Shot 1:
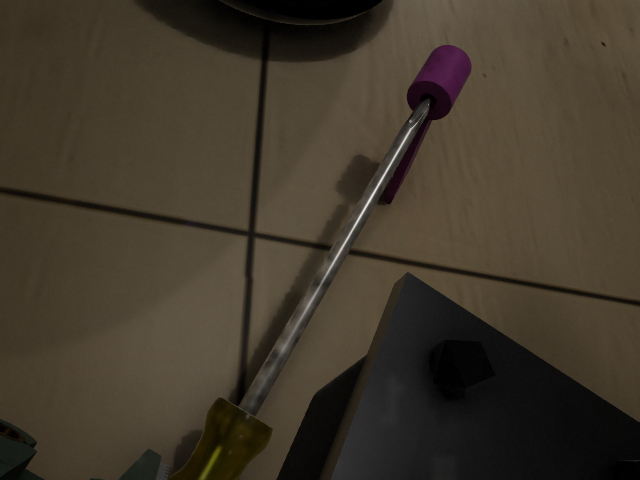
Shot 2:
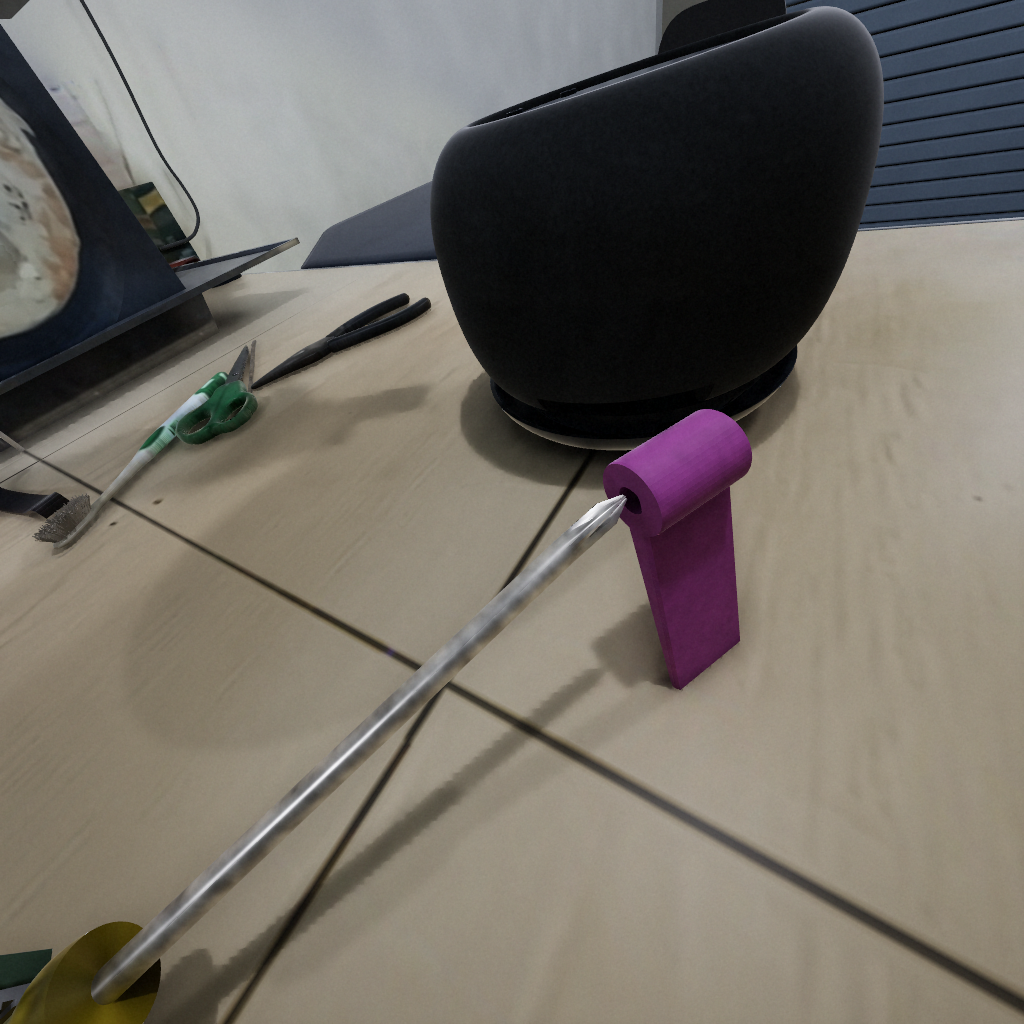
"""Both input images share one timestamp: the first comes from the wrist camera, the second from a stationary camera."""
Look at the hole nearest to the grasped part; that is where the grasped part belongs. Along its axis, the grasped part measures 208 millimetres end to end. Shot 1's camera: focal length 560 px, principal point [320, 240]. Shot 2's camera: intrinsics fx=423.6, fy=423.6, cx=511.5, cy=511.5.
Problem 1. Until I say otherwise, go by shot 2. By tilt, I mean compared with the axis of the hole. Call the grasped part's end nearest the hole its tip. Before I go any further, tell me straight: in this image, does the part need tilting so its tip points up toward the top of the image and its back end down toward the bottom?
No
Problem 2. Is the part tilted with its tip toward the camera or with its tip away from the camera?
It's tilted 10.2° with its tip toward the camera.
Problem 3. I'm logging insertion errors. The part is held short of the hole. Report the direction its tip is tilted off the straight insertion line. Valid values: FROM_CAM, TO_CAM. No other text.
TO_CAM
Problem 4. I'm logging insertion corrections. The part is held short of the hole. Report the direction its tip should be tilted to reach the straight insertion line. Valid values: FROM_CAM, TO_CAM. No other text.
FROM_CAM
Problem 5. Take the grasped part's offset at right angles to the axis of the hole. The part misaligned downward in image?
No
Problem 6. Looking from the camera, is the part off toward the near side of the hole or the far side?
Near side
